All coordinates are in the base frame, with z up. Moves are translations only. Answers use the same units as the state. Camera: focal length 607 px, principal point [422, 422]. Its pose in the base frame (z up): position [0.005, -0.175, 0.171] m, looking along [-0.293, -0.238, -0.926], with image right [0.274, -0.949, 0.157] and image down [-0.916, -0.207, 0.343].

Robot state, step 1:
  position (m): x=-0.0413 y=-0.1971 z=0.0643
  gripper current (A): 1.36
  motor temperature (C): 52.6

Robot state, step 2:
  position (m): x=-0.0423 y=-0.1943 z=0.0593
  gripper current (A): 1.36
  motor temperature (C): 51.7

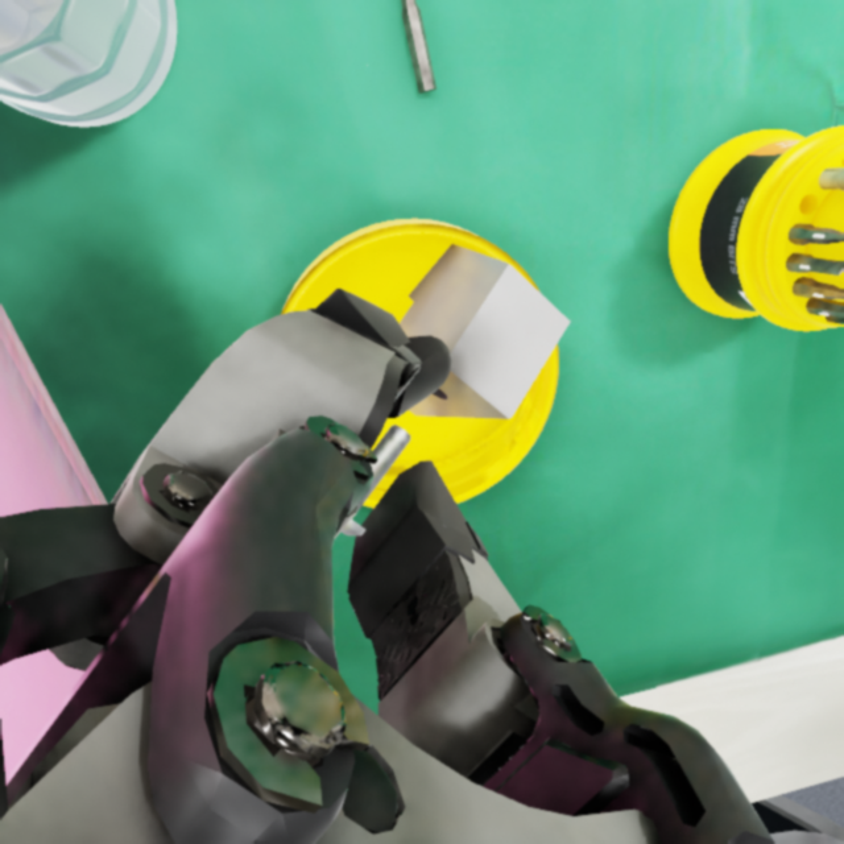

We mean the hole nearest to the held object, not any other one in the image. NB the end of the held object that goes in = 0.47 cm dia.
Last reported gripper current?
1.36 A
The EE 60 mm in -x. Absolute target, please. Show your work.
Now at x=-0.0423 y=-0.1943 z=0.0593
Move by x=-0.0600 y=0.0000 z=0.0000
x: -0.0423 - 0.0600 = -0.1023
y: -0.1943 + 0.0000 = -0.1943
z: 0.0593 + 0.0000 = 0.0593
So: x=-0.1023 y=-0.1943 z=0.0593
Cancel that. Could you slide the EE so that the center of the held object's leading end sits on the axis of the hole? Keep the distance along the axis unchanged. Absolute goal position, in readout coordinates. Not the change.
x=-0.0448 y=-0.1959 z=0.0556
